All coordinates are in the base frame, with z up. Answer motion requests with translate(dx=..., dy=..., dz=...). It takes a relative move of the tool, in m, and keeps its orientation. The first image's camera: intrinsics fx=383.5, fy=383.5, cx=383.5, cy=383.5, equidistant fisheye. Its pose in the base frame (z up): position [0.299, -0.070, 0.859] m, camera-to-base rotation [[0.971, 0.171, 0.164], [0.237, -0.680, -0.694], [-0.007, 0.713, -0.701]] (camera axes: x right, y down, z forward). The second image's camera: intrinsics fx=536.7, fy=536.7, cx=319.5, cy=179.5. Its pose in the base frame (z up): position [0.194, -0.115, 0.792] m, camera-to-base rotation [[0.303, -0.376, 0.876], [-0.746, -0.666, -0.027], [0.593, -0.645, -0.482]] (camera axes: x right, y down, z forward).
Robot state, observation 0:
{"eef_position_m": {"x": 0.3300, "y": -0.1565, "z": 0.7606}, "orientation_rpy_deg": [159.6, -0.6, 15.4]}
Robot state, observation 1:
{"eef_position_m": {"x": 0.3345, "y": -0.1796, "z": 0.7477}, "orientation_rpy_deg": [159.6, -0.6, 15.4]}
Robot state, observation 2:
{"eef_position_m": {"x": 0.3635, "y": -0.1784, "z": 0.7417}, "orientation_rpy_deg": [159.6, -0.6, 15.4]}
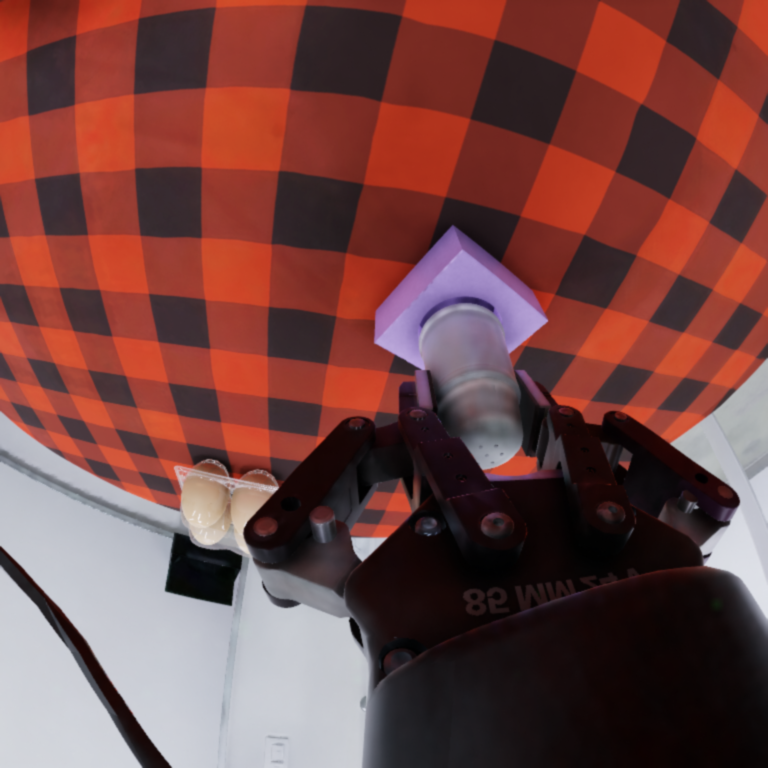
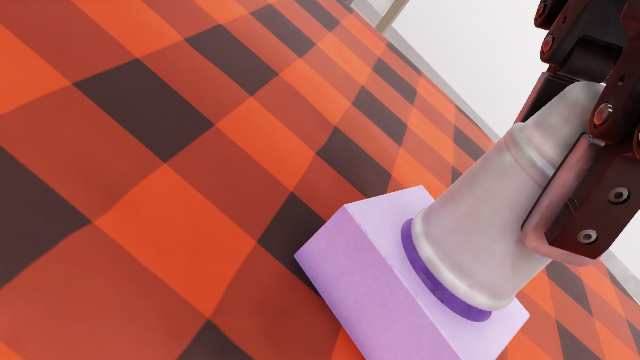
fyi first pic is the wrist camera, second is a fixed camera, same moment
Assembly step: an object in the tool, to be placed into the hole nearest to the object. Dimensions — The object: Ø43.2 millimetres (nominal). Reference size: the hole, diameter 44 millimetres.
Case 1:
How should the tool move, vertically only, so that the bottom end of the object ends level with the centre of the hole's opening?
translate(dx=0.0000, dy=0.0000, dz=-0.0056)
